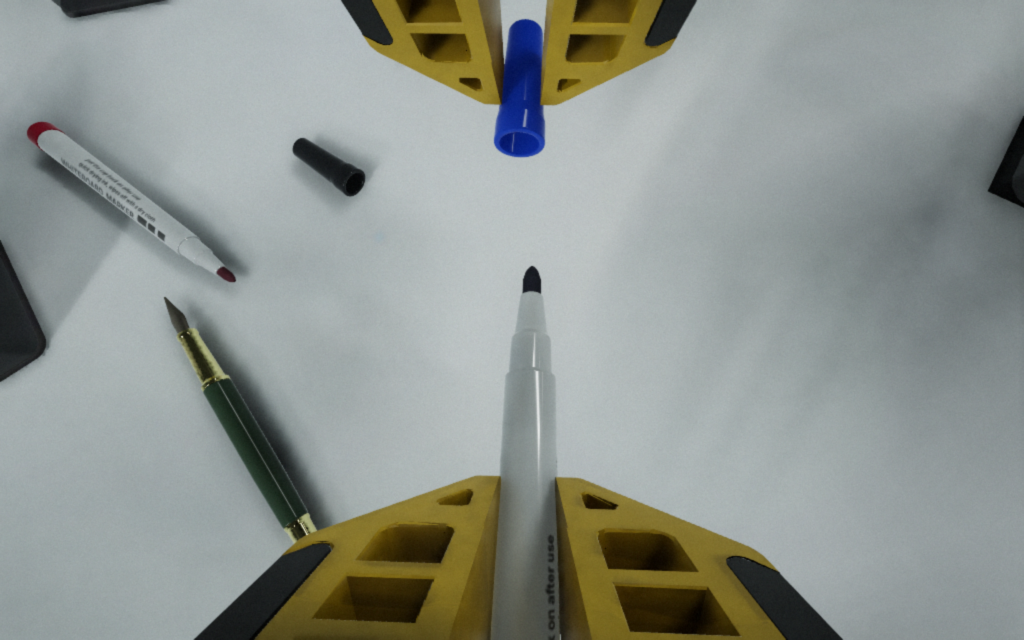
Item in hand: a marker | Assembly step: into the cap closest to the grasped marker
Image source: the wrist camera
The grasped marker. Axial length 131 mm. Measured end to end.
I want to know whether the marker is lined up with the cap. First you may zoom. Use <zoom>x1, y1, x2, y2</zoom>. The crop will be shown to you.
<zoom>310, 30, 720, 440</zoom>
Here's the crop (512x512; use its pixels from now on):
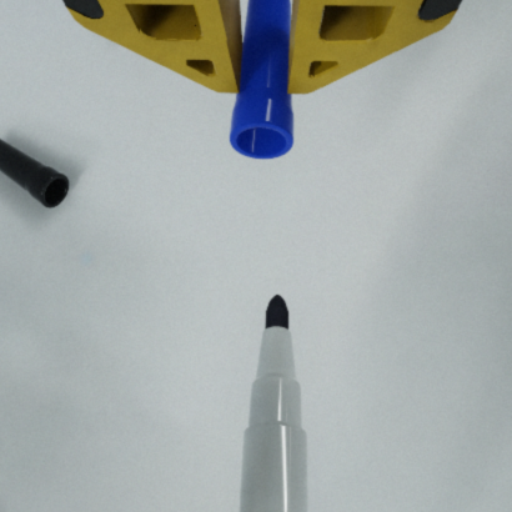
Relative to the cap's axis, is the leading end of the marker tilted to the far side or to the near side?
Far side
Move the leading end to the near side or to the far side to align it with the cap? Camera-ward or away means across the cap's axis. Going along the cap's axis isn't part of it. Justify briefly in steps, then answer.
Leading end at (277, 295), cap at (261, 142)
Gap along the axis ≈ 35.1 mm
Pushed straight in, it lands at (285, 136)
Its miss has a component of 7.0 px to the near side
Scale that way ≈ 2.66 px/mm
Offset = 7.0 / 2.66 = 2.6 mm
So: Far side
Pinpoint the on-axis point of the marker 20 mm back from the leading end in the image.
(275, 387)
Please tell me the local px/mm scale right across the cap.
4.6
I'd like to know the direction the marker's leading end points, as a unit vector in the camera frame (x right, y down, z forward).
[0.04, -0.89, 0.45]
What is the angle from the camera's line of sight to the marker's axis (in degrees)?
57
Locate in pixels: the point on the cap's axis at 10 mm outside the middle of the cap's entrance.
(258, 185)
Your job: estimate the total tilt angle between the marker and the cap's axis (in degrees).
16
